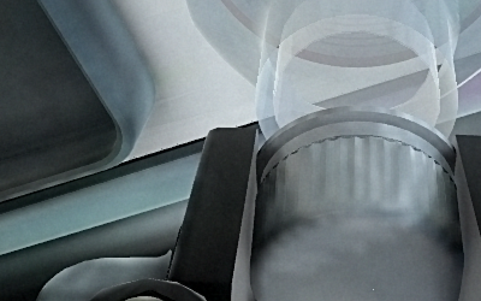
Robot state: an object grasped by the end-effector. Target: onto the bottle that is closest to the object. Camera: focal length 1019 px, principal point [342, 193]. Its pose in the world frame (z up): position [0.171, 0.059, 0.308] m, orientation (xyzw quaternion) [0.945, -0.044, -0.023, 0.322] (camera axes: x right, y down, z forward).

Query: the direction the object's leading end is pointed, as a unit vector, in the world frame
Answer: [0.00, 0.13, -0.99]
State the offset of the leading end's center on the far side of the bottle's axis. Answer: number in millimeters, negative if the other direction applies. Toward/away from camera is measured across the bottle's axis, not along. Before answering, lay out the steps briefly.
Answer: Leading end at [357, 185], bottle at [356, 105]
Gap along the axis ≈ 11.2 mm
Pushed straight on, it lands at [357, 135]
Its miss has a component of 29.6 px further from the camera
Scale that way ≈ 6.26 px/mm
Offset = 29.6 / 6.26 = 4.7 mm
Answer: 4.7
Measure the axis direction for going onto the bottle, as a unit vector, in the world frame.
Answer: [0.00, 0.00, -1.00]
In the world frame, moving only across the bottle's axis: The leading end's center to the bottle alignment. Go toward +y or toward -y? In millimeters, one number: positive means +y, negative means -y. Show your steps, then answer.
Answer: Move to the right ≈ -0.2 mm, along [1.00, -0.10, 0.00]
Move further from the camera ≈ -4.7 mm, along [-0.10, -1.00, 0.00]
y: -0.2 × -0.1 + -4.7 × -1.0 = 4.7 mm
Answer: 4.7
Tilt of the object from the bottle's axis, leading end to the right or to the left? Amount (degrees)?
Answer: Left, 1 deg
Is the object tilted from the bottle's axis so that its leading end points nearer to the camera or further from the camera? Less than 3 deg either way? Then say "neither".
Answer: Nearer
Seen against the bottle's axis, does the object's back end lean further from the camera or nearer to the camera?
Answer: Further
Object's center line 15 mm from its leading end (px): [358, 276]
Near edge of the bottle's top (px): [357, 30]
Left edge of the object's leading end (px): [249, 185]
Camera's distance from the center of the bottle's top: 13.5 cm
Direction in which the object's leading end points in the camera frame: [0.00, -0.71, 0.70]
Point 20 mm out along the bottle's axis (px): [355, 198]
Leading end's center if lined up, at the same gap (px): [356, 154]
